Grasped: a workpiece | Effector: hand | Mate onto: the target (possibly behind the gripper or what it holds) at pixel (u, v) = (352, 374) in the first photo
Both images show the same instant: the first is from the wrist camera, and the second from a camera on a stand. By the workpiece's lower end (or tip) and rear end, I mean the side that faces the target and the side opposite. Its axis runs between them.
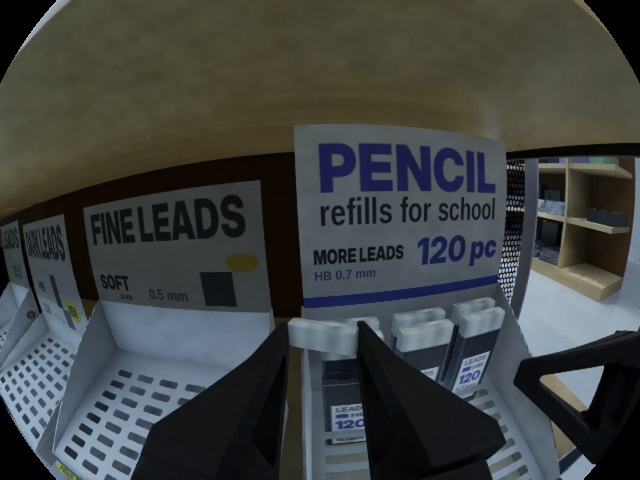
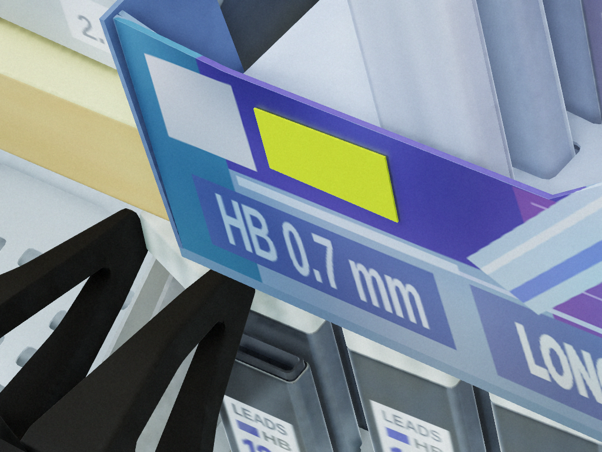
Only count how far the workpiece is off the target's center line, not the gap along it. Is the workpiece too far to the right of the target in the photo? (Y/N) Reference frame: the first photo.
N

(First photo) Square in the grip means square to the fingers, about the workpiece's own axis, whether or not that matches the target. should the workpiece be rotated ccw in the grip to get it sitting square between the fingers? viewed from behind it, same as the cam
yes

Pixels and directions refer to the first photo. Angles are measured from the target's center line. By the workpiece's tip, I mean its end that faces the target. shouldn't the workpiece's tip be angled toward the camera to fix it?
no

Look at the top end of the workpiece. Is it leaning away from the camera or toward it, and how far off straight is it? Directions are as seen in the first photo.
Away from the camera, 4.4 degrees

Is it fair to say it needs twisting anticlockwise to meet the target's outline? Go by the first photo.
Yes

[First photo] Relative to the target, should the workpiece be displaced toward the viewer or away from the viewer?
Away from the viewer

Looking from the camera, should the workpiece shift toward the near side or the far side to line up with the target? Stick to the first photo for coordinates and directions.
Far side

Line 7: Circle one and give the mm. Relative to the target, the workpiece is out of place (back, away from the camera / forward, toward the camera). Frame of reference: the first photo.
Forward, toward the camera, 1 mm
